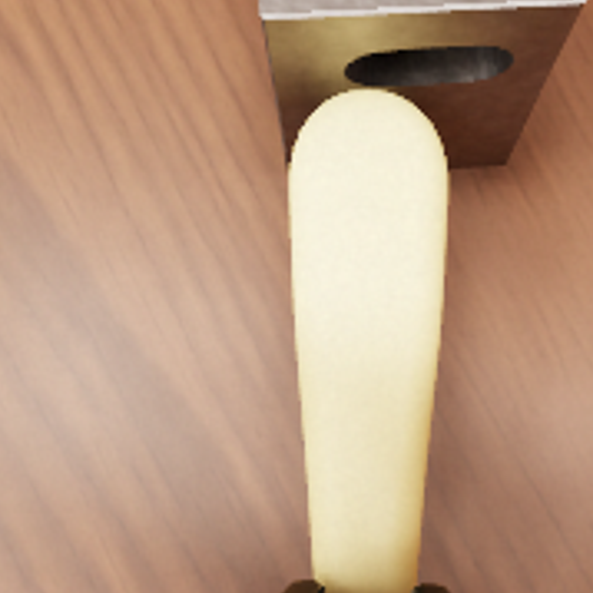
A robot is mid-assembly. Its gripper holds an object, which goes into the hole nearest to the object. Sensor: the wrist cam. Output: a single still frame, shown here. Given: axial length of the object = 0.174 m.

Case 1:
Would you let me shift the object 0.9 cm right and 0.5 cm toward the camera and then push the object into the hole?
Not yet. Tilt the object's back end 5° right, pivoting on its leading end. Then make that move, and guide it straight in.
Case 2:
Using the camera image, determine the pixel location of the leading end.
[369, 93]
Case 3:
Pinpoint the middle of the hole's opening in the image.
[429, 66]
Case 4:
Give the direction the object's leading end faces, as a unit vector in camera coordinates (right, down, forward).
[0.00, -0.99, 0.12]
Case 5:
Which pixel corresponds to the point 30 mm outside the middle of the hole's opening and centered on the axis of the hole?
[452, 279]
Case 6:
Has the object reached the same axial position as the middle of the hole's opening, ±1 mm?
yes
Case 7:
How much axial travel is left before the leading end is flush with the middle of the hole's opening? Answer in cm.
0.0 cm
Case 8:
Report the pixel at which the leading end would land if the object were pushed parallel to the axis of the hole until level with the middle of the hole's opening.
[369, 92]
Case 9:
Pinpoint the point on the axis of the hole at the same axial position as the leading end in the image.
[429, 68]
